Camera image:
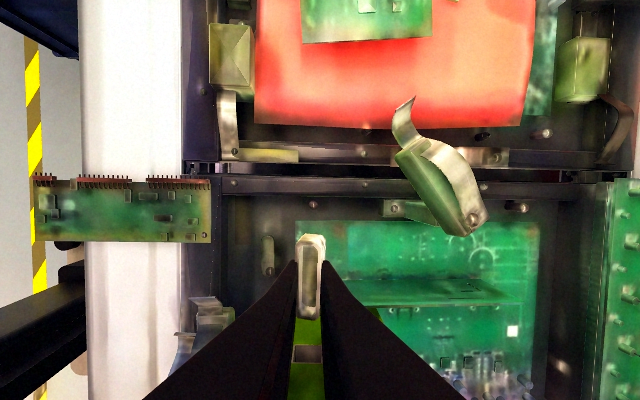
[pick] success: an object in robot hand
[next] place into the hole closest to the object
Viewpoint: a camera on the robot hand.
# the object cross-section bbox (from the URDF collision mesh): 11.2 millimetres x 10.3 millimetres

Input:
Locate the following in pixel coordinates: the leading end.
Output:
[308, 312]

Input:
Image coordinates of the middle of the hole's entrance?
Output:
[308, 353]

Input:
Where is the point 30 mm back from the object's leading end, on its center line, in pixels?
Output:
[310, 250]

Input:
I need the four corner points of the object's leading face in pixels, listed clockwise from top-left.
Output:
[300, 304], [322, 307], [318, 321], [294, 317]

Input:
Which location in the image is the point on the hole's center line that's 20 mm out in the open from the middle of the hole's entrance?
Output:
[309, 309]

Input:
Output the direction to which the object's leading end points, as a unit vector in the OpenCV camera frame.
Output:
[-0.04, 0.98, 0.20]

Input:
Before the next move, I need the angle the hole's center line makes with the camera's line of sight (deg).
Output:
56°

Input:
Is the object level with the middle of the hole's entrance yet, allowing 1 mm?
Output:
No

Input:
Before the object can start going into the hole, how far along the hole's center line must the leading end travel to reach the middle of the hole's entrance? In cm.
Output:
1.63 cm

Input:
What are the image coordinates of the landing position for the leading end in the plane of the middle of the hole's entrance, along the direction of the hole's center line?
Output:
[308, 347]

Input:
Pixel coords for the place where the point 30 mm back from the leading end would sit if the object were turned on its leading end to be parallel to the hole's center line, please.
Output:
[310, 246]

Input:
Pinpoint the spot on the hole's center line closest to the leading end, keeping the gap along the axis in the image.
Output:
[309, 317]

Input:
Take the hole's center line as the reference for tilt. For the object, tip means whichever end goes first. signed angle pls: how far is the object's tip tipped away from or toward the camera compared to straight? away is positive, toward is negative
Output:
+9°

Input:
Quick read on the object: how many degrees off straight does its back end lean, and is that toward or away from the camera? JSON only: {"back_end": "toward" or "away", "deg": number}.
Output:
{"back_end": "toward", "deg": 9}

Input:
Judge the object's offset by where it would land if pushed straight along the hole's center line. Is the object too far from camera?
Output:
Yes

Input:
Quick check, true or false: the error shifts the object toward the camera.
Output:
False

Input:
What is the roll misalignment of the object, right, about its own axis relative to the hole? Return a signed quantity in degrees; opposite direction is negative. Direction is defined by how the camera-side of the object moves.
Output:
-11

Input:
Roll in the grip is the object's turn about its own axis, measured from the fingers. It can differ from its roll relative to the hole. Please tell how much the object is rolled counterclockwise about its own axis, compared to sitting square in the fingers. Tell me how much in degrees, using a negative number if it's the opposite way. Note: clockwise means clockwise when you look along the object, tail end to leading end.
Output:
-13

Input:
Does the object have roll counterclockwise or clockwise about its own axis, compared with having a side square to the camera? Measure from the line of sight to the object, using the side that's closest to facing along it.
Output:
Clockwise
